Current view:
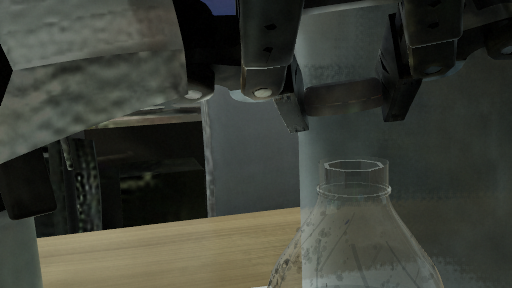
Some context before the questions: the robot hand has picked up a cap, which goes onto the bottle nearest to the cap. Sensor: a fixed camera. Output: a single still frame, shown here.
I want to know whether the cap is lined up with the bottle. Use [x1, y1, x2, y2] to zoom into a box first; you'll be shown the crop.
[270, 60, 410, 200]
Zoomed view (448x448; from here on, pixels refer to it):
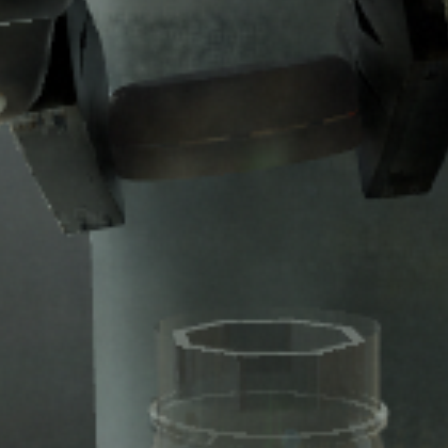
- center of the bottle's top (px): [266, 336]
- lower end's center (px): [238, 160]
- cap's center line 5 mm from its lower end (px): [232, 114]
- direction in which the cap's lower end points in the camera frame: [0.15, 0.98, 0.14]
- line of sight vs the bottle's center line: 79 degrees
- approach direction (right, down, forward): [0.04, 0.99, 0.15]
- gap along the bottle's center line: 19.1 mm
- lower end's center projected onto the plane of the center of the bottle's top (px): [240, 334]
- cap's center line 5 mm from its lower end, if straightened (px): [237, 113]
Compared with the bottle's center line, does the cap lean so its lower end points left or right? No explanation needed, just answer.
right
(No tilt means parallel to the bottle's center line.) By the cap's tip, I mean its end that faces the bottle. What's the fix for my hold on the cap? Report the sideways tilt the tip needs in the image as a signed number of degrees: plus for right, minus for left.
-7°
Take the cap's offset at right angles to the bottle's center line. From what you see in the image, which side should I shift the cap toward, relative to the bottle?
The right
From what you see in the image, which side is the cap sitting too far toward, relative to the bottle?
The left
